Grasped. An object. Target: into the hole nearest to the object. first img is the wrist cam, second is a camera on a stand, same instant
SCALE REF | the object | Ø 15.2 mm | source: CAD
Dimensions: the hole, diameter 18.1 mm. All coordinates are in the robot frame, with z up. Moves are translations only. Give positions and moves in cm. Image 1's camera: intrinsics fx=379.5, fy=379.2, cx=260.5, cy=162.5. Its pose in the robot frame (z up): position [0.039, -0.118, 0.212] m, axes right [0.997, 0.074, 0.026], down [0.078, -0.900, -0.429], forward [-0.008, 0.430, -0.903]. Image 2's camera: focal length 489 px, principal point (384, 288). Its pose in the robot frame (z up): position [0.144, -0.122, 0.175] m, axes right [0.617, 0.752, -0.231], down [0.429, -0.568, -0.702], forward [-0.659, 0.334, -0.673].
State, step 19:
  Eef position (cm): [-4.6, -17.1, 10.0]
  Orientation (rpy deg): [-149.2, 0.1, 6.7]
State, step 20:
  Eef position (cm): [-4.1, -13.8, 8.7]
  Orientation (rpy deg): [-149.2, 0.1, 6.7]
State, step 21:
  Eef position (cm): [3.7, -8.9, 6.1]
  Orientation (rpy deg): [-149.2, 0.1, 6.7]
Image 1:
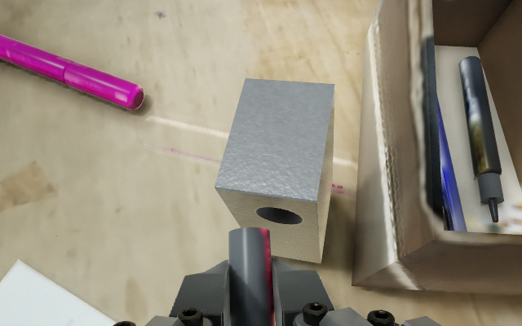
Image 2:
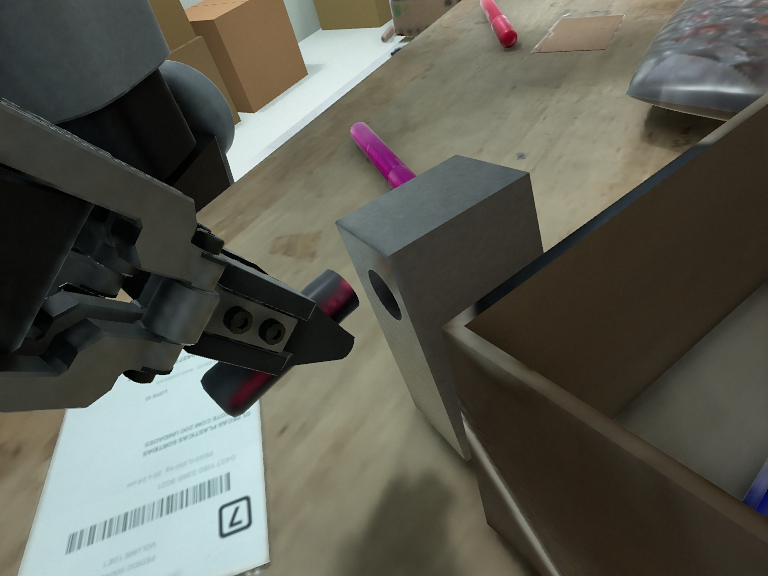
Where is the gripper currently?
[3.7, -8.9, 6.1]
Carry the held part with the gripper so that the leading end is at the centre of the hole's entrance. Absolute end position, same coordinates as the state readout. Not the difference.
[4.8, -8.1, 5.8]
